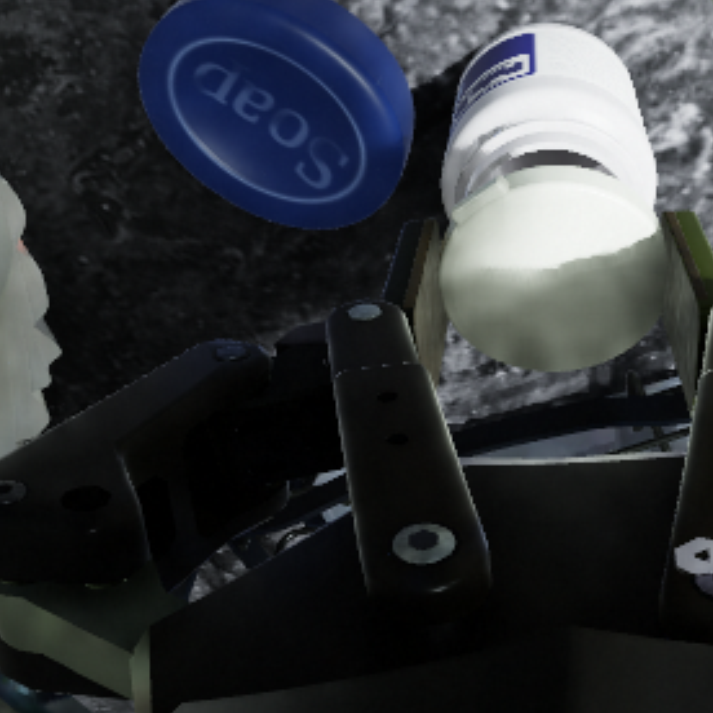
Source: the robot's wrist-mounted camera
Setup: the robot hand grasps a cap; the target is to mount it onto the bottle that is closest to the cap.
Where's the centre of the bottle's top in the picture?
x=550, y=222
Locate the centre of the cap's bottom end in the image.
x=554, y=263
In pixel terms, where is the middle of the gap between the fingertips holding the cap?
x=553, y=262
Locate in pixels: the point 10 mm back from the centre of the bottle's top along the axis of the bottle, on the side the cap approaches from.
x=552, y=246
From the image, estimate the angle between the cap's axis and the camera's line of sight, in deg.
34.3 degrees
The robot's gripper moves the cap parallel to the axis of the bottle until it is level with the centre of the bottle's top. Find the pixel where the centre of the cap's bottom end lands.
x=551, y=215
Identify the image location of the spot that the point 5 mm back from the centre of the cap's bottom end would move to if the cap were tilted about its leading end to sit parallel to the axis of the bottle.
x=555, y=277
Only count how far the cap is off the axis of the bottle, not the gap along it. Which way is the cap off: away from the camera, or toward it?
toward
